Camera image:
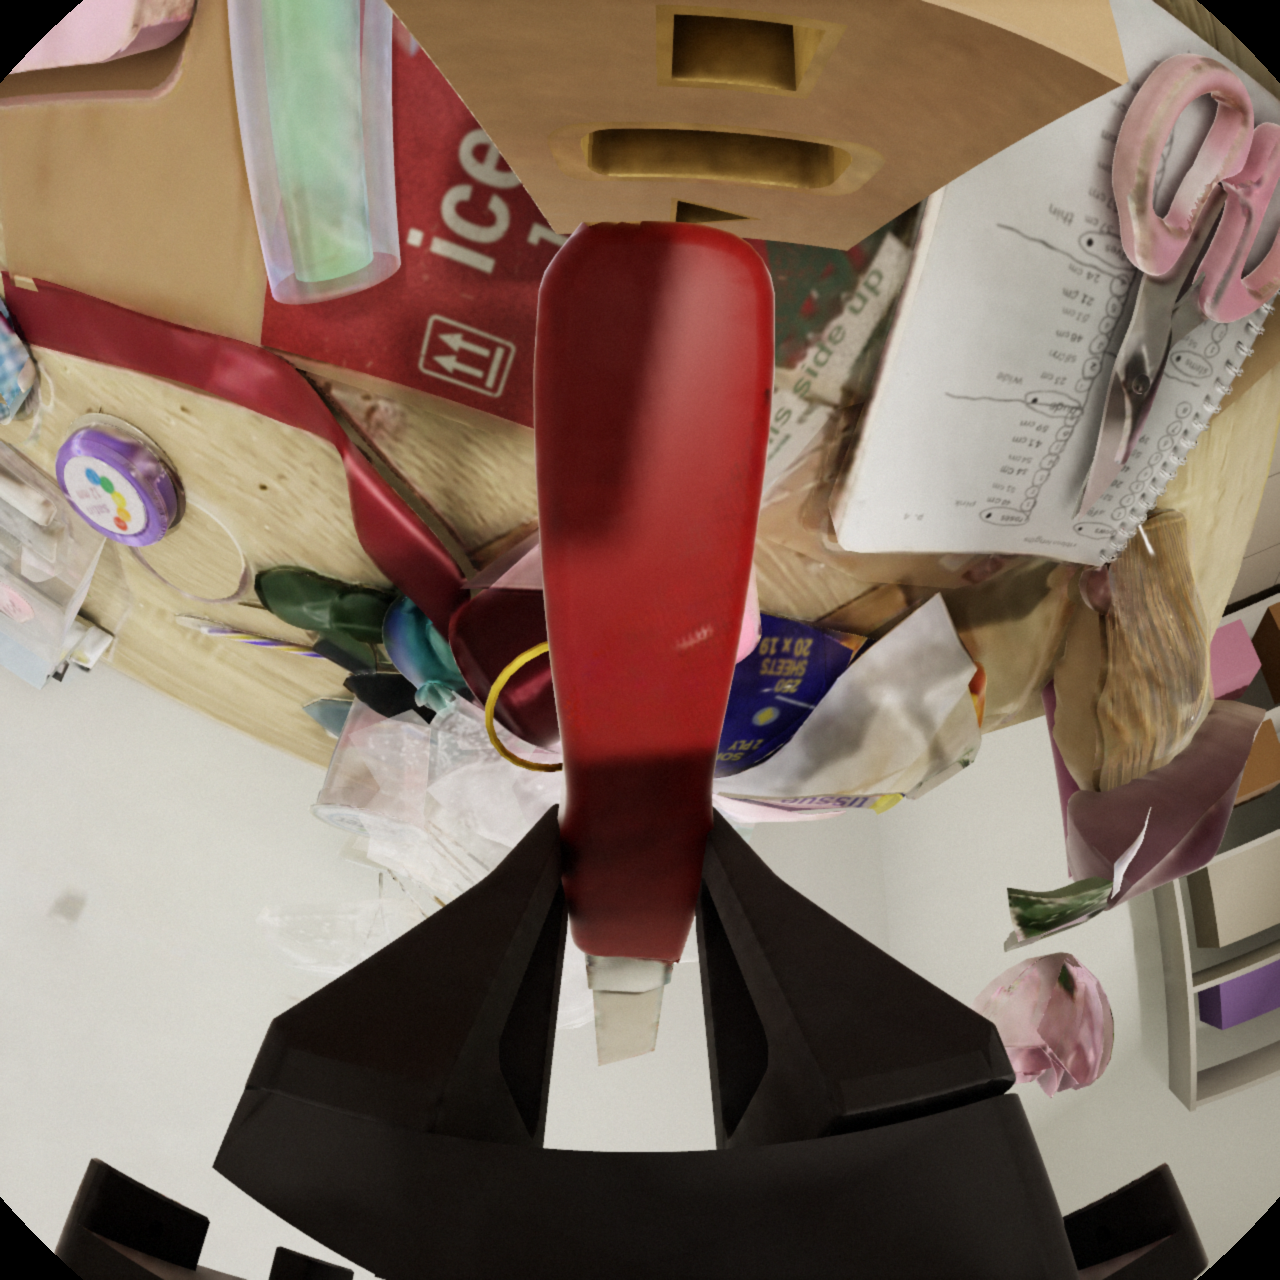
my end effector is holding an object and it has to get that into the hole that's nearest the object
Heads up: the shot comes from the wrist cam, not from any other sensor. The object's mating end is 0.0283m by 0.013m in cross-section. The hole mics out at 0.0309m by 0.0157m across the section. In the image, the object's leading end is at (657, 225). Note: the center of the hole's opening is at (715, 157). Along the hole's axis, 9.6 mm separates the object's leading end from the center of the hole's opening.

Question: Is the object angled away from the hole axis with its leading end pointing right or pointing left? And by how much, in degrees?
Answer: Right, 1°

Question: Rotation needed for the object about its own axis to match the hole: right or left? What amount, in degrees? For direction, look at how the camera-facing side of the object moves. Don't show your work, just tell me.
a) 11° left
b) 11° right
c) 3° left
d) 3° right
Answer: a

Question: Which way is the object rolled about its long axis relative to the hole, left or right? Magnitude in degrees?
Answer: Right, 11°

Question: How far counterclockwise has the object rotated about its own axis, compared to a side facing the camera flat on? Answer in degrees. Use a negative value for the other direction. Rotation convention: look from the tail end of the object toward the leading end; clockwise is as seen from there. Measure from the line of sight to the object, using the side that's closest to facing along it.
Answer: -11

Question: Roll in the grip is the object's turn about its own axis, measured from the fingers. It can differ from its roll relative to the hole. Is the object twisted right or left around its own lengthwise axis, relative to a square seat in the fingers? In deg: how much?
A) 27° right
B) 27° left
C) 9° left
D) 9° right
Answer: D

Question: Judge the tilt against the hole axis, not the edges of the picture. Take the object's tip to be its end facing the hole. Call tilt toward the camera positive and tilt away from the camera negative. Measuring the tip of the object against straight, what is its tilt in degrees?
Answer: +5°

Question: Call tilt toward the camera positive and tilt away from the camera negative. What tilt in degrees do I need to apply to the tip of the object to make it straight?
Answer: -5°
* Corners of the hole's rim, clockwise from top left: (575, 129), (862, 151), (825, 192), (591, 177)
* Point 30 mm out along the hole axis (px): (710, 390)
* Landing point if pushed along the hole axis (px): (658, 155)
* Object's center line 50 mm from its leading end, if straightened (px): (646, 621)
